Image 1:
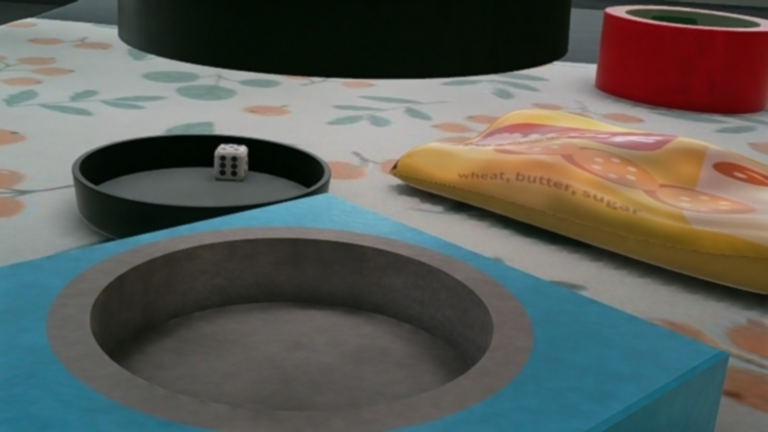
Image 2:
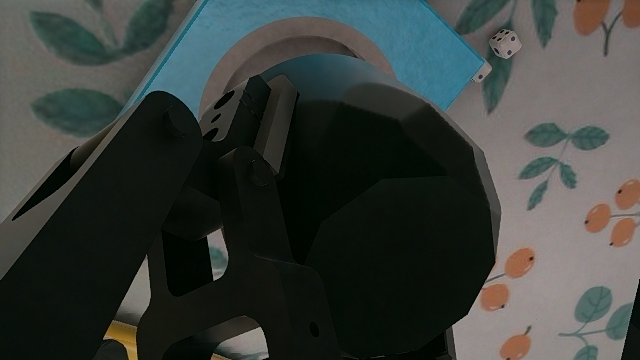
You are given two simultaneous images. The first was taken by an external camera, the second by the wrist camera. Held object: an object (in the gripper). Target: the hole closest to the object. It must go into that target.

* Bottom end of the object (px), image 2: (320, 166)
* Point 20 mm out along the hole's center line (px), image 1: (299, 211)

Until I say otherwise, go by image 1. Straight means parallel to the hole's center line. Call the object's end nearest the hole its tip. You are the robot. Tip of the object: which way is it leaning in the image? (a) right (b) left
a

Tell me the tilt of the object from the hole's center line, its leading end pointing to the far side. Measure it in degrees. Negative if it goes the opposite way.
0

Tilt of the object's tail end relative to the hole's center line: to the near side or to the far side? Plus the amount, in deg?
0 deg
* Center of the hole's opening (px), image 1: (296, 308)
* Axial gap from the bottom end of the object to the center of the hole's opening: 54.4 mm
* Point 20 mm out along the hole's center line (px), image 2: (316, 139)
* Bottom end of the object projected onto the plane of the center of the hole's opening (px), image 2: (288, 119)
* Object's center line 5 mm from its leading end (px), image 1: (346, 4)
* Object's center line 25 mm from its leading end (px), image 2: (343, 196)
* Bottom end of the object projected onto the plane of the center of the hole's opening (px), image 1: (330, 318)
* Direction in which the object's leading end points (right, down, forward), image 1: [-0.04, 0.94, 0.33]

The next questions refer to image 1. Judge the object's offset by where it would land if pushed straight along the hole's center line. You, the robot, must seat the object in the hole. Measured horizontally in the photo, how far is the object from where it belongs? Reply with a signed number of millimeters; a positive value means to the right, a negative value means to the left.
+6.7 mm

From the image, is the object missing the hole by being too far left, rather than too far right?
No
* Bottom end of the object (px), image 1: (345, 34)
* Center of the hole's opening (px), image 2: (304, 125)

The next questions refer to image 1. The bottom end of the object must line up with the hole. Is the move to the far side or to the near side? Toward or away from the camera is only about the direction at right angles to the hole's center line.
Far side
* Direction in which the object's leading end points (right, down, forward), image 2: [-0.28, -0.39, 0.88]
